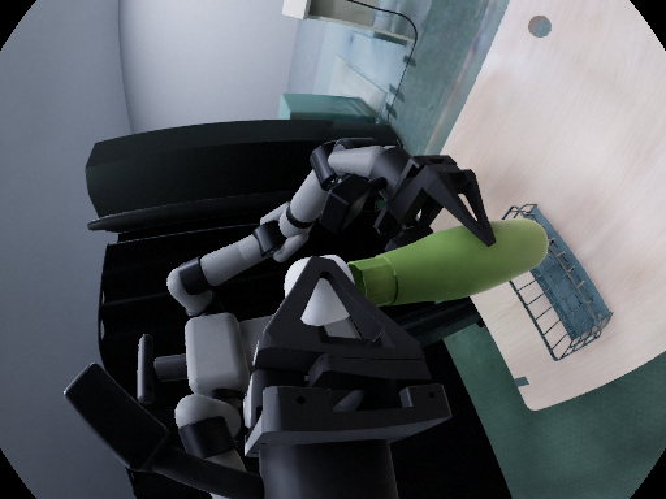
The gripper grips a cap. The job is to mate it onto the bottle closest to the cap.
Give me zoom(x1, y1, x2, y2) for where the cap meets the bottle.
zoom(280, 210, 420, 350)
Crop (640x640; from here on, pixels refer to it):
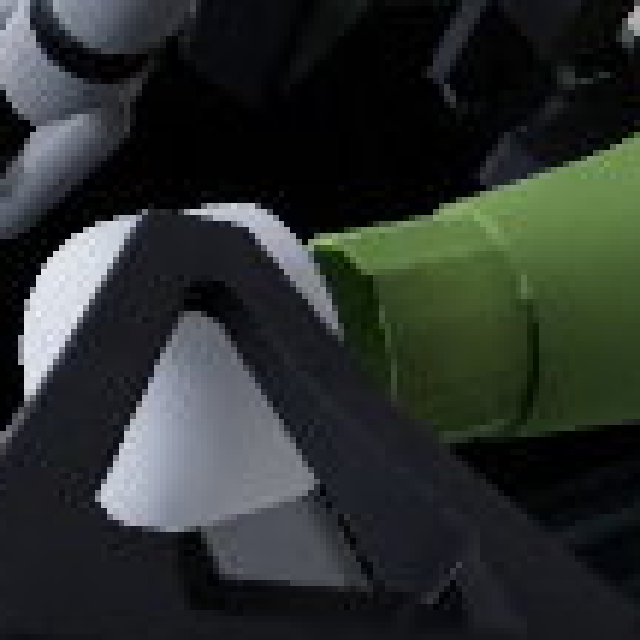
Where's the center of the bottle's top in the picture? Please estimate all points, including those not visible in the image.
(339, 351)
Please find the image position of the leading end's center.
(252, 353)
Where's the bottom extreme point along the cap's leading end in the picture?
(283, 500)
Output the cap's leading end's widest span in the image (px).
300 px
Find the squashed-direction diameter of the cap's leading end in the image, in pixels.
171 px
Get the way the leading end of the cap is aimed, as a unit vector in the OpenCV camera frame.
[0.81, -0.09, 0.58]
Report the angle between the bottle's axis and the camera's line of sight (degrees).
65.4 deg
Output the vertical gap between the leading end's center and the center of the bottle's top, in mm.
19.6 mm
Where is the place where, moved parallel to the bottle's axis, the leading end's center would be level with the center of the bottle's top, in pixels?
(371, 328)
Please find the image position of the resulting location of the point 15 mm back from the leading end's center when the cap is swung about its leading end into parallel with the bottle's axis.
(154, 373)
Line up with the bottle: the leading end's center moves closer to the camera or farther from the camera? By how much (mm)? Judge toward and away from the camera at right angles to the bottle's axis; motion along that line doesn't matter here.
Hard to tell from this view: probably between 10.0 mm farther and 20.0 mm farther. I'd look again from closer, or from another side.
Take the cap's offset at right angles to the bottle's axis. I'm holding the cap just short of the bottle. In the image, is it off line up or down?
up
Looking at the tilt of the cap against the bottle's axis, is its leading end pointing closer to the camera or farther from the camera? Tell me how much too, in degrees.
farther, 14.0 deg
